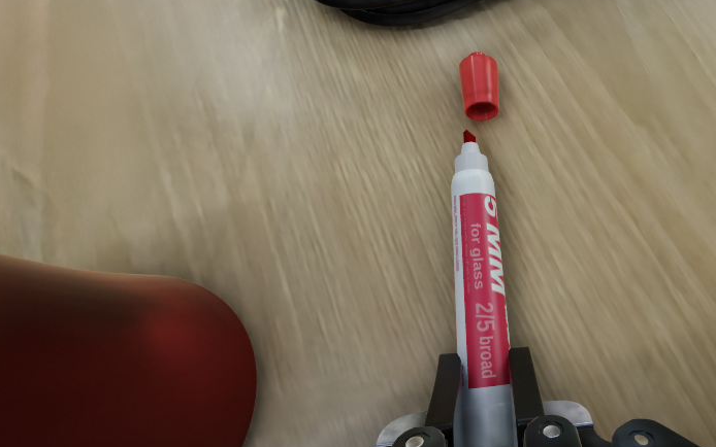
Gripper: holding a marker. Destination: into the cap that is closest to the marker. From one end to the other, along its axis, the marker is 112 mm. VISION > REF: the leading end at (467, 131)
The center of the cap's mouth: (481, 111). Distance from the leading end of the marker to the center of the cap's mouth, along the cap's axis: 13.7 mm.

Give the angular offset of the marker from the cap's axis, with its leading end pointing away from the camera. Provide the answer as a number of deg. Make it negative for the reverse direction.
+1
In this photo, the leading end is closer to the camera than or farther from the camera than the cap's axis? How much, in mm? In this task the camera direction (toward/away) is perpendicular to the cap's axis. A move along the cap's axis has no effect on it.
closer, 6.6 mm
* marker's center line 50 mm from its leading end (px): (475, 250)
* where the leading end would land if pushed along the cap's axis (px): (465, 103)
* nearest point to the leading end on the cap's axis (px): (483, 139)
